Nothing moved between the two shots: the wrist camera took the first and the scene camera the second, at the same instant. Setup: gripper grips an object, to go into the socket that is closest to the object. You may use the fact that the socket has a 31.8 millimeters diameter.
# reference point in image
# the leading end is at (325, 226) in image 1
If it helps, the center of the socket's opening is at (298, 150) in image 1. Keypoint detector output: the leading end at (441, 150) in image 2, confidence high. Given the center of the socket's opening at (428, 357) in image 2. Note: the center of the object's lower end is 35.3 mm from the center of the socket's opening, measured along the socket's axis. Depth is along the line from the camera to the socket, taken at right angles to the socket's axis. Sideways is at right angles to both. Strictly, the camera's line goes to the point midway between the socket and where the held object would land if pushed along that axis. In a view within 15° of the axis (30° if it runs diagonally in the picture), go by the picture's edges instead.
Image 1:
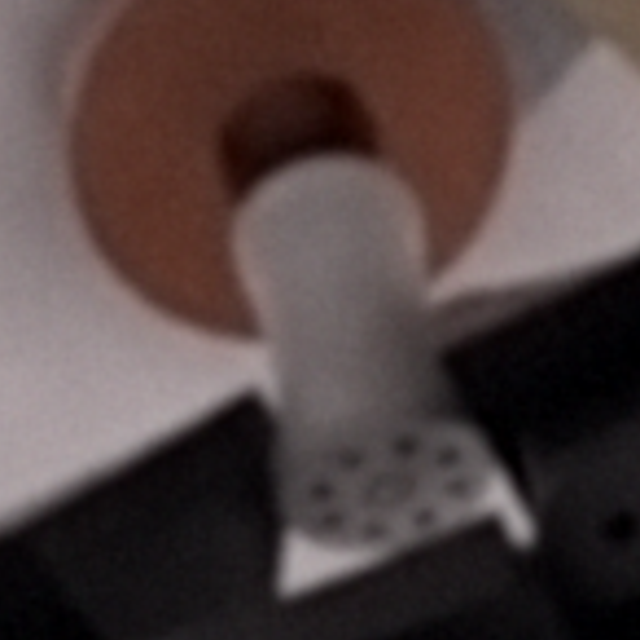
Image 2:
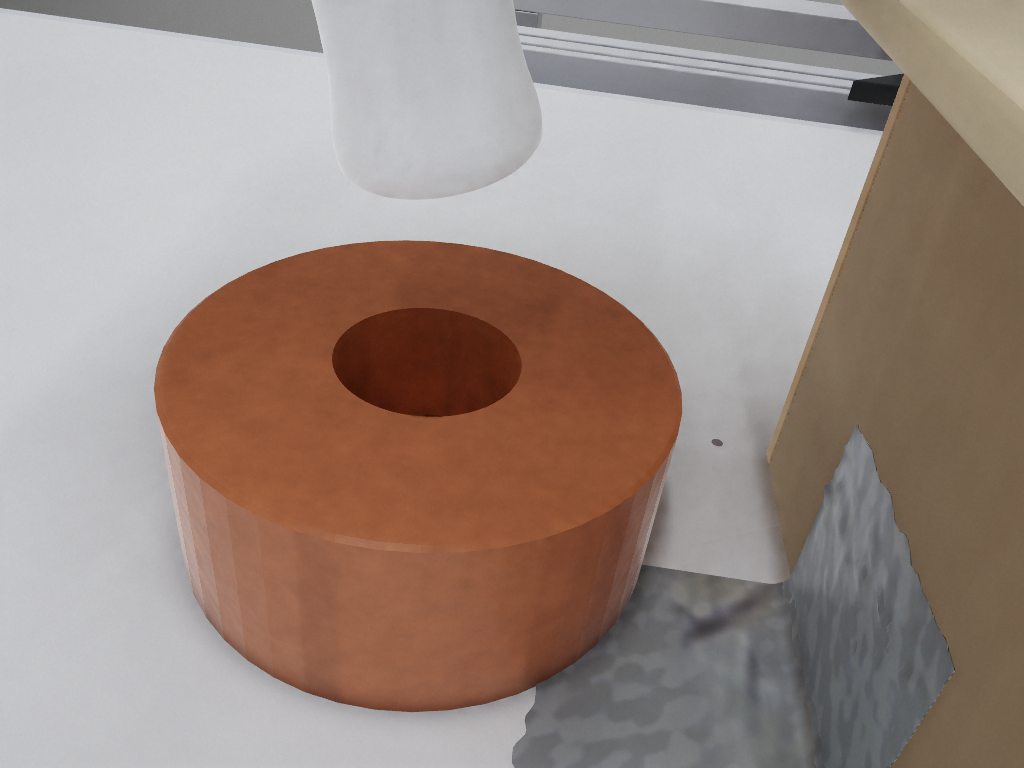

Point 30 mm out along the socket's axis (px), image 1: (332, 221)
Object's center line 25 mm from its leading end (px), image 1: (351, 334)
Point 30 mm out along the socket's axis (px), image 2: (436, 192)
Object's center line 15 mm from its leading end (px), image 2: (422, 49)
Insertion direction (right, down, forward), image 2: [-0.10, 0.80, 0.59]
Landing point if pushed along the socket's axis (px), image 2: (431, 347)
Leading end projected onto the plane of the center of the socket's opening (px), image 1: (286, 141)
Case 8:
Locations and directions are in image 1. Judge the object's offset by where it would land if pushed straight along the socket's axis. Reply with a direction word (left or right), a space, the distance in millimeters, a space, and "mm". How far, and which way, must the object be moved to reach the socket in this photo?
right 1 mm
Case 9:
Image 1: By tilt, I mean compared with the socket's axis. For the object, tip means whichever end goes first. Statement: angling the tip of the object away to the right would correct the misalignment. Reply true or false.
false
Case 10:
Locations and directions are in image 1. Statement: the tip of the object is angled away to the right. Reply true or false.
true
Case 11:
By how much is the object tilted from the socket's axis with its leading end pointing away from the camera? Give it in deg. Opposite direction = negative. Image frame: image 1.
-12
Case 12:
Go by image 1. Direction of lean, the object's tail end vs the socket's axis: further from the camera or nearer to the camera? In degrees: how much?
12° further
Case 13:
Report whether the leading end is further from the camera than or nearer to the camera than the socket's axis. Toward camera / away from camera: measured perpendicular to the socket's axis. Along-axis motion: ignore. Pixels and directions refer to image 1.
Nearer
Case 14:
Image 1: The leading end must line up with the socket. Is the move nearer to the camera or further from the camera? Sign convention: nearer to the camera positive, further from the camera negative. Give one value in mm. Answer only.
-3
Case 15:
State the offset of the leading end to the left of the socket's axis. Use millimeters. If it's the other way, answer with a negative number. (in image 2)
0
